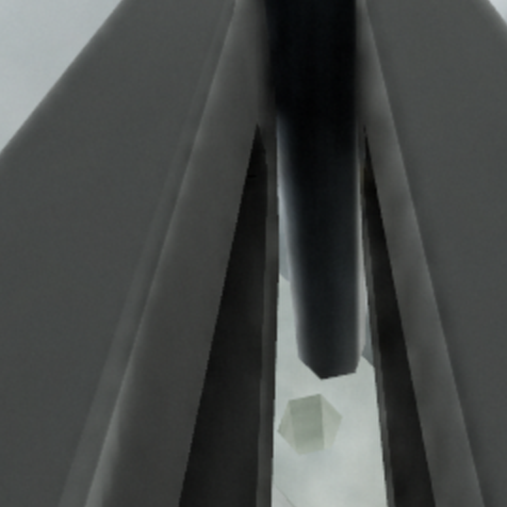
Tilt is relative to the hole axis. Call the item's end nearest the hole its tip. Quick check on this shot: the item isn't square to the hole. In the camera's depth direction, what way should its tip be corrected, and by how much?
Away from the camera, 6.9°
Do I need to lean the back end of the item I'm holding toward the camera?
Yes.
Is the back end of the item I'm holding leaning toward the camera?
No.
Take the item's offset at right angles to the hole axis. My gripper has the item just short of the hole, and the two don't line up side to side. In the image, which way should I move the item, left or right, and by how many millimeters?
Left, 3.2 mm
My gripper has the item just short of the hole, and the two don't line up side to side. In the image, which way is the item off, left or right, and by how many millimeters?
Right, 3.2 mm
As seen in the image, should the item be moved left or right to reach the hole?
Left
